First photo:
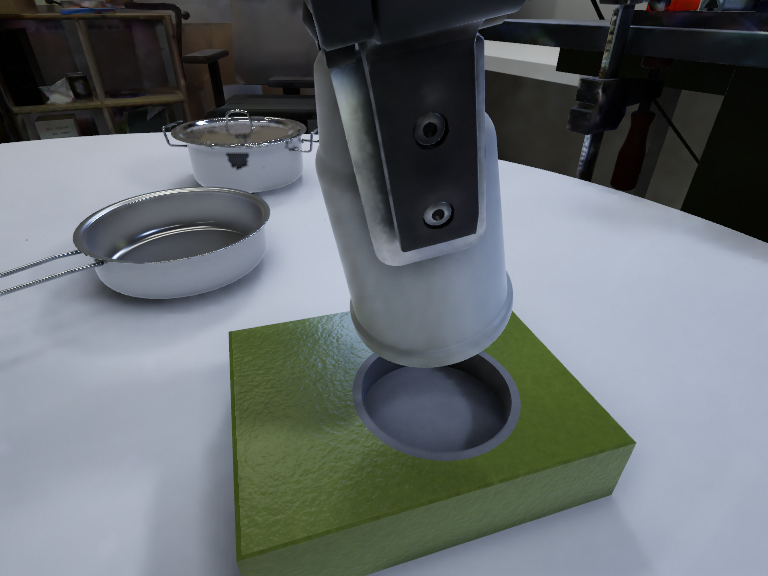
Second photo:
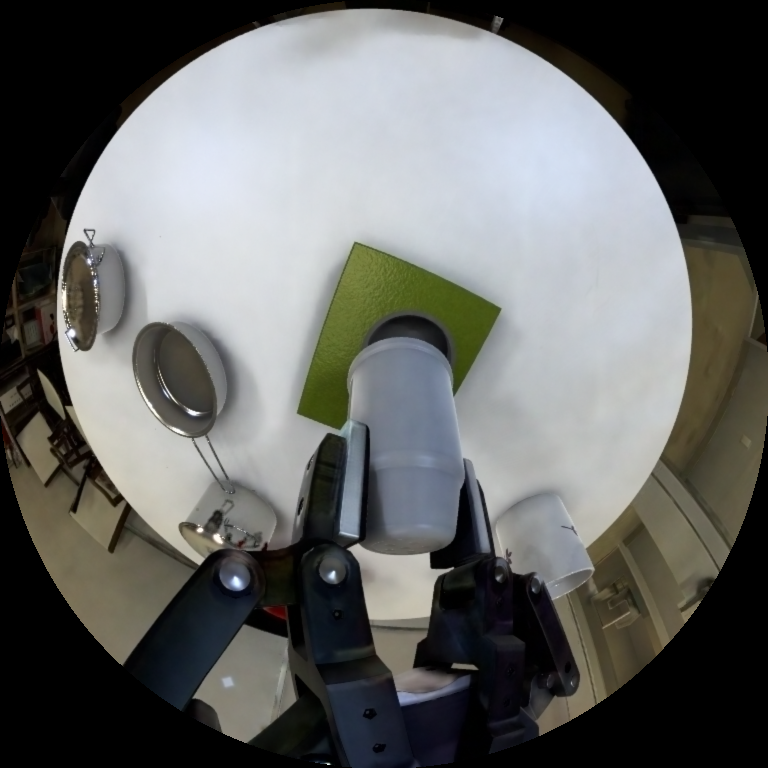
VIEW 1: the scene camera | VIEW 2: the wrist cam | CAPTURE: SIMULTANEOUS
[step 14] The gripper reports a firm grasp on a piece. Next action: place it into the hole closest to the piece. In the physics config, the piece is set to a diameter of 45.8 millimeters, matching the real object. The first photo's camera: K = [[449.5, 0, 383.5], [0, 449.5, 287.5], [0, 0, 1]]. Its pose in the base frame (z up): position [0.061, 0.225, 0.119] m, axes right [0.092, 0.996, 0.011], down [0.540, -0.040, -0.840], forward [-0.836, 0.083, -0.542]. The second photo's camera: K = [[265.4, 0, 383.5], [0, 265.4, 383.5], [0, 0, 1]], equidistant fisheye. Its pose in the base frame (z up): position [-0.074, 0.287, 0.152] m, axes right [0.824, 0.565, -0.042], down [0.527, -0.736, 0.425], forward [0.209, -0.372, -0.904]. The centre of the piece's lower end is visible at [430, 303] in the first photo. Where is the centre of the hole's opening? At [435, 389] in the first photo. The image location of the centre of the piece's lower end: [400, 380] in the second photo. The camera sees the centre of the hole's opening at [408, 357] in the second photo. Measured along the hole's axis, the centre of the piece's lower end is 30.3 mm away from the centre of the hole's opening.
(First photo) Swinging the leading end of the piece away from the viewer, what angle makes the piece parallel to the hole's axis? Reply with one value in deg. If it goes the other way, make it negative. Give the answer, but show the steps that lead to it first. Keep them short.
Leading end at [430, 303]
10 mm back along its center line: [426, 278]
If it were straight, that would be at [432, 273]
The difference has a component of 4.3 px toward the viewer
At about 1.88 px/mm, that's 4.3 / 1.88 = 2.3 mm
Its rear end leans asin(2.3 / 10) = 13° that way, so its leading end points away from the viewer
Answer: -13
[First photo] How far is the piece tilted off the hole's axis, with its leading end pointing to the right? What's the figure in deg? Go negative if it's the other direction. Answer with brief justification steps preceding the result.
Leading end at [430, 303]
10 mm back along its center line: [426, 278]
If it were straight, that would be at [432, 273]
The difference has a component of 6.1 px to the left
At about 3.65 px/mm, that's 6.1 / 3.65 = 1.7 mm
Its rear end leans asin(1.7 / 10) = 10° that way, so its leading end points to the right
Answer: 10
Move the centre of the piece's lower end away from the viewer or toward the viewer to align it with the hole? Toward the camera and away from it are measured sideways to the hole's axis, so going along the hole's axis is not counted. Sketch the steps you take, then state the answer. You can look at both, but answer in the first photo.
The first photo: leading end at [430, 303], hole at [435, 389]
The second photo: leading end at [400, 380], hole at [408, 357]
Let g be the gap along the axis, d the offset away from the first photo's camera, and s the offset to the right in the first photo
s ≈ -3.8 mm
In the first photo it looks 23.8 mm out along the axis: 0.71 g + 0.71 d + 0.01 s = 23.8
In the second photo it looks 9.4 mm out along the axis: 0.34 g - 0.79 d - 0.51 s = 9.4
Solving: g = 30.1 mm, d = 3.5 mm
Answer: Toward
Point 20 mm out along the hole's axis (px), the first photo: [440, 340]
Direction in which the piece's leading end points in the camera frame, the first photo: [0.19, 0.70, 0.69]
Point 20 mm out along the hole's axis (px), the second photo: [410, 371]
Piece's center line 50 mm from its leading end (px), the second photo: [404, 483]
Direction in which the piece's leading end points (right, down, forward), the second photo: [0.01, -0.66, 0.75]
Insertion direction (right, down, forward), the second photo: [0.04, -0.42, 0.90]
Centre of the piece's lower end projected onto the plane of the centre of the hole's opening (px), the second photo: [399, 357]
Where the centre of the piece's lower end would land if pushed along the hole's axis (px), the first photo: [424, 380]
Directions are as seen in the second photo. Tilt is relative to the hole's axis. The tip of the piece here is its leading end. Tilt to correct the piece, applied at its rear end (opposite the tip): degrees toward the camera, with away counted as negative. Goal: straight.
16°
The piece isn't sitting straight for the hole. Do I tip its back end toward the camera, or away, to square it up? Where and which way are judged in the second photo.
Toward
